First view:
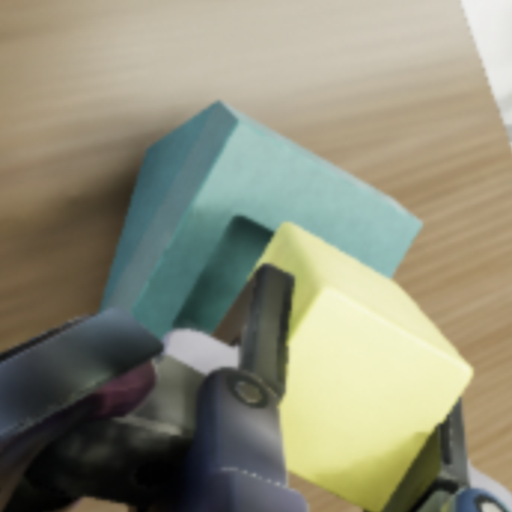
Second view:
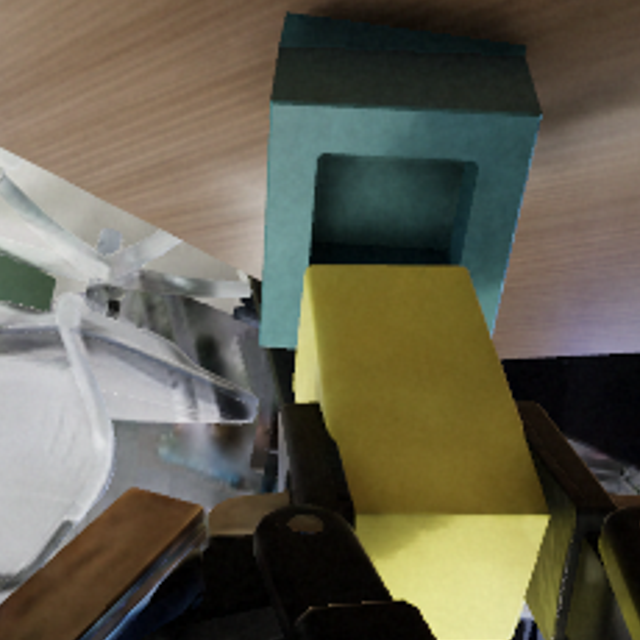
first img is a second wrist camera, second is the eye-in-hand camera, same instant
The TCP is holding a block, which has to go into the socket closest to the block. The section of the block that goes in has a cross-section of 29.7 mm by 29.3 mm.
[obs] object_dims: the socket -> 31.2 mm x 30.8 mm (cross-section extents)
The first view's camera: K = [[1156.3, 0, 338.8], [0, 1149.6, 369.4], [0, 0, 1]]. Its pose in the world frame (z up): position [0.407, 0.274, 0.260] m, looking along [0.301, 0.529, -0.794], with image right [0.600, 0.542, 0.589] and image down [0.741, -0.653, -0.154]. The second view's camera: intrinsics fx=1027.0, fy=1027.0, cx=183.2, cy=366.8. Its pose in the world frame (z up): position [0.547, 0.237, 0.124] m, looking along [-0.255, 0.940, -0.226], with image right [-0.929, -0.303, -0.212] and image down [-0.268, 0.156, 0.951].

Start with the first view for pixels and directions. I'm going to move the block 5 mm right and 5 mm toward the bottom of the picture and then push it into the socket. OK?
Not yet. That move goes the wrong way. Swing the block's rear end 6° right and 5° toward the bottom of the picture, pivoting on its leading end. Shift the block 5 mm left and 5 mm toward the bottom of the picture. Then push it straight in.

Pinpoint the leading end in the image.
(307, 313)

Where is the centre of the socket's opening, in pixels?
(260, 301)

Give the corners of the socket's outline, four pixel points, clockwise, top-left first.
(235, 211), (350, 272), (283, 384), (168, 330)

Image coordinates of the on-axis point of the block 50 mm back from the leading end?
(343, 388)

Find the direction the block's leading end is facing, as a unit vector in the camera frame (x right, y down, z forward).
[-0.15, -0.30, 0.94]

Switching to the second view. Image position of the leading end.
(376, 329)

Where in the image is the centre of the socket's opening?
(388, 226)

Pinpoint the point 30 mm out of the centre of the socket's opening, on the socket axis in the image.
(392, 314)

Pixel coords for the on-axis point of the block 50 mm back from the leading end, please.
(423, 535)

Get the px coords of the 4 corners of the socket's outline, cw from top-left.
(317, 152), (480, 161), (454, 294), (306, 285)

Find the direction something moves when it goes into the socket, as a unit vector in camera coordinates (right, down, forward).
[0.13, -0.63, 0.76]

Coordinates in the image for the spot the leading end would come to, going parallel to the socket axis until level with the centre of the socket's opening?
(375, 255)

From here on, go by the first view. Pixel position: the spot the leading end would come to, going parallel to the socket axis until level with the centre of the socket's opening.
(283, 278)

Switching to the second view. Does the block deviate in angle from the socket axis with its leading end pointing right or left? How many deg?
Left, 7°

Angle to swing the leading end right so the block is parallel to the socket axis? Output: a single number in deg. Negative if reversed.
7
